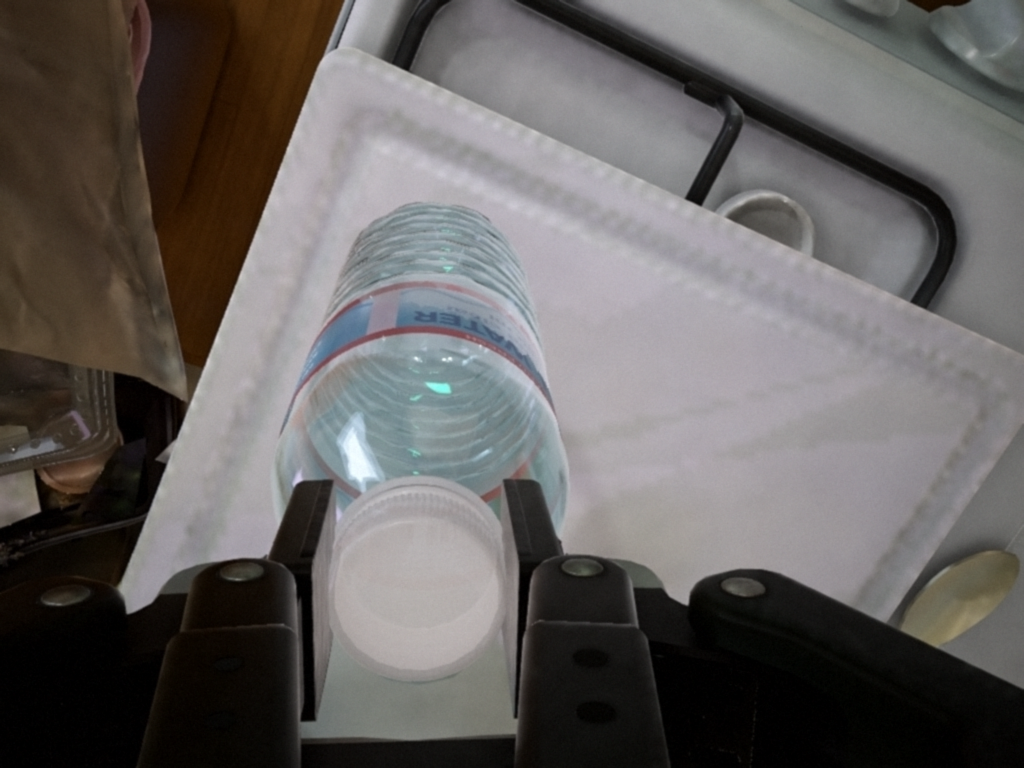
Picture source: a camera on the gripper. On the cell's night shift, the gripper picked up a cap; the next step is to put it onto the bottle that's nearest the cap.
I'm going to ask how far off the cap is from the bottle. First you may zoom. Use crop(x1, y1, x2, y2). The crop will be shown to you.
crop(220, 278, 710, 768)
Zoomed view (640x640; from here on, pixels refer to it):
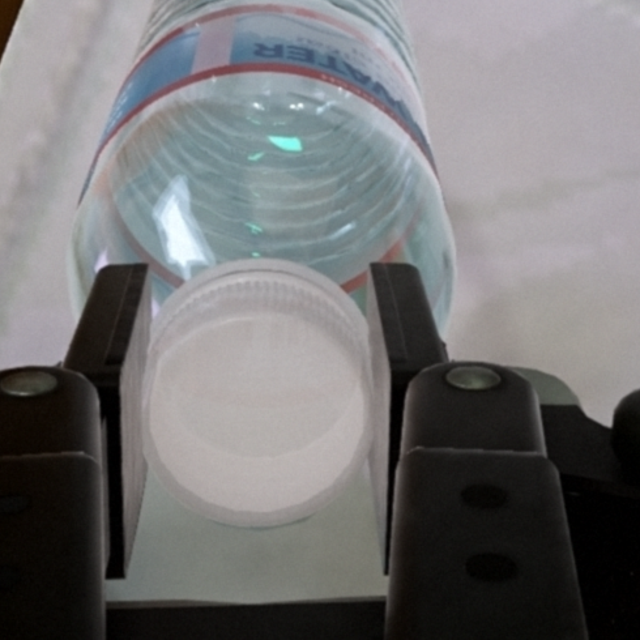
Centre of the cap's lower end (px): (259, 367)
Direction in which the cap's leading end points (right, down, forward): [-0.07, -0.25, 0.97]
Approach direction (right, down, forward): [-0.06, -0.37, 0.93]
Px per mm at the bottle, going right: 7.8
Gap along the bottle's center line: 5 mm
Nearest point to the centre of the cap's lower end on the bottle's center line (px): (257, 478)
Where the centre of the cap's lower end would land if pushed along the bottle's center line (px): (260, 346)

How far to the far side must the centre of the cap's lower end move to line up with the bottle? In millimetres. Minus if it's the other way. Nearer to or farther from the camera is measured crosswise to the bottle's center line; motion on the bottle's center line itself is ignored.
+16

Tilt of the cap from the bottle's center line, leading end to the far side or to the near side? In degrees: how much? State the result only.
7° to the far side

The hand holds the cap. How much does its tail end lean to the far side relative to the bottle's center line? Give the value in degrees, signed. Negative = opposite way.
-7
